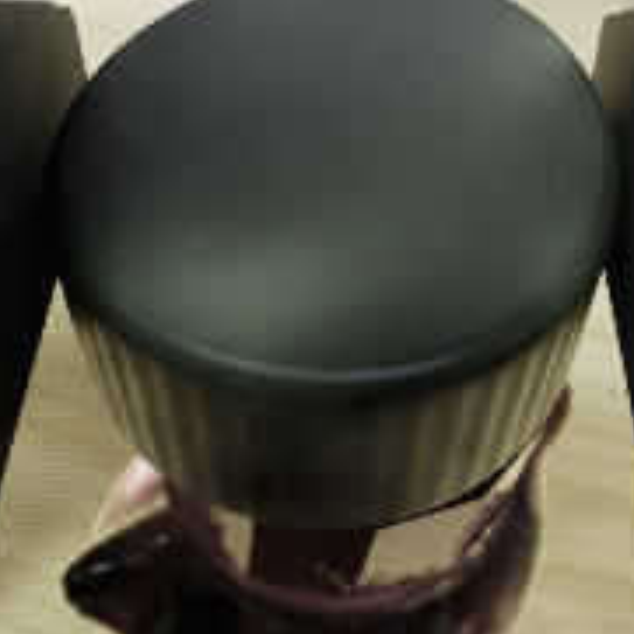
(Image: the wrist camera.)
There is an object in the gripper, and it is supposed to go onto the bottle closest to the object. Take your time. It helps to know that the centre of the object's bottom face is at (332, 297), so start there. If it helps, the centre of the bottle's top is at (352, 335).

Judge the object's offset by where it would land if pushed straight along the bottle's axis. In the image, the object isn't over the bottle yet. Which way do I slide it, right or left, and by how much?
Right, 2 mm

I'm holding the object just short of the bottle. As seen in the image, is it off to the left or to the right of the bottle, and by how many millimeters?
To the left, 2 mm

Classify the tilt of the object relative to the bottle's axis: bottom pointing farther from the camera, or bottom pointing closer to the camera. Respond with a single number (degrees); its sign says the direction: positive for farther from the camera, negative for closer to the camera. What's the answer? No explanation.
5

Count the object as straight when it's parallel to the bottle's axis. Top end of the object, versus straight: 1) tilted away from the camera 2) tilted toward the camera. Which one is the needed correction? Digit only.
1

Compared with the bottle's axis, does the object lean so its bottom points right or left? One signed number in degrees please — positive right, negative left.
7

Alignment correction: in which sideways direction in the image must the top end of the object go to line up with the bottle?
Right
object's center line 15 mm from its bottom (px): (328, 181)
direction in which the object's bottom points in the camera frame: [-0.01, 0.66, 0.75]
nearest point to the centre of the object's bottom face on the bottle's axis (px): (361, 298)
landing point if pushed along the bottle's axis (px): (324, 334)
